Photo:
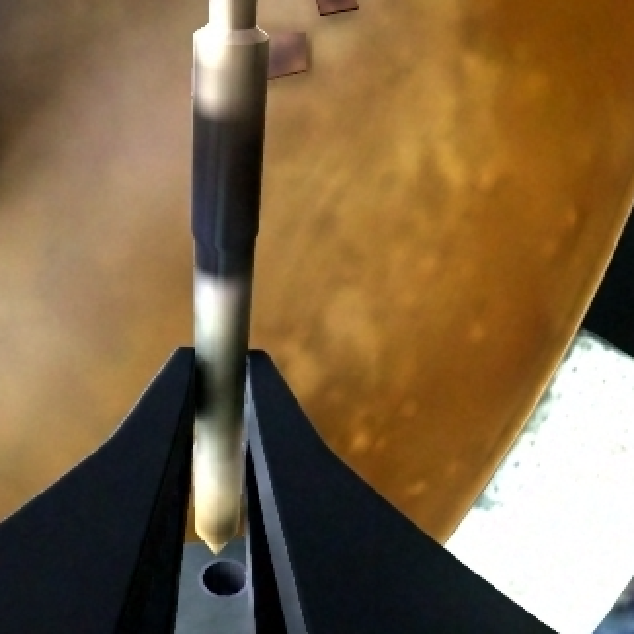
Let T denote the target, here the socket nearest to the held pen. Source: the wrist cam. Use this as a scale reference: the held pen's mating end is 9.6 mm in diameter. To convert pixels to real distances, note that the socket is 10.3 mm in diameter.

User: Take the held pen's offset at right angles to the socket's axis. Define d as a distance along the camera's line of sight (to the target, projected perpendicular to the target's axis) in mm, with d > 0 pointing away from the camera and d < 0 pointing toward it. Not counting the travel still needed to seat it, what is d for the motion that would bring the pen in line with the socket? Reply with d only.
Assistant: -6
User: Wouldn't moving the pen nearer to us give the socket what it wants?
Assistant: Yes
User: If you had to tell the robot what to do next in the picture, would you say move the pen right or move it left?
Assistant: I'd say move it right.
